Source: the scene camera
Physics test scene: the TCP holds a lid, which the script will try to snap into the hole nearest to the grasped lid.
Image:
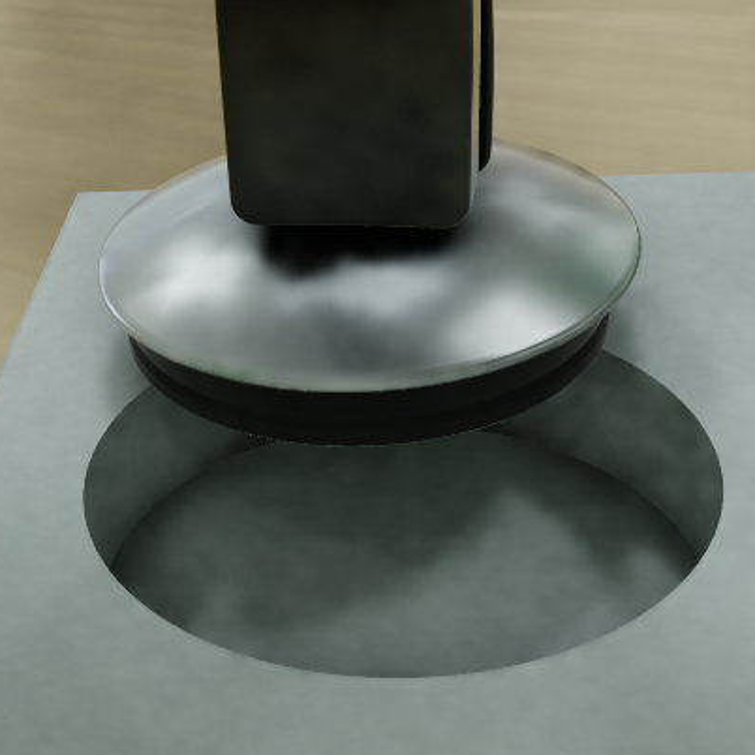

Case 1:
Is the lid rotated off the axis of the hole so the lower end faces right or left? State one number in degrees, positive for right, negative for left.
-1
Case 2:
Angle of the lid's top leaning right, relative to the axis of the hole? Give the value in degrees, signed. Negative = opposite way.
1
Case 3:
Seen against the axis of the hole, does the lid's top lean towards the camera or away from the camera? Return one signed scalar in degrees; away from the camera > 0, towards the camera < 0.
1
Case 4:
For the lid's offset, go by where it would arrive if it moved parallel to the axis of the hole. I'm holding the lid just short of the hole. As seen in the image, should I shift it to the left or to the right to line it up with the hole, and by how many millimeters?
To the right, 1.6 mm
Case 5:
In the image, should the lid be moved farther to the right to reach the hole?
Yes
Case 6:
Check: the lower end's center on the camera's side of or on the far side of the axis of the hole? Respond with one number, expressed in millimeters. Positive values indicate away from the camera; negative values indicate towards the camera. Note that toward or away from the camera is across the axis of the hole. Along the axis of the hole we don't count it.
24.1
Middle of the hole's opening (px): [385, 470]
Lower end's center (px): [359, 316]
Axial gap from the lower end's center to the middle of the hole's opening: 1.5 mm
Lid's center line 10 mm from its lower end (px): [355, 229]
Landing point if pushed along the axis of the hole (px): [360, 329]
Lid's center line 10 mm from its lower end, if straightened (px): [354, 230]
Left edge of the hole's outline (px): [84, 481]
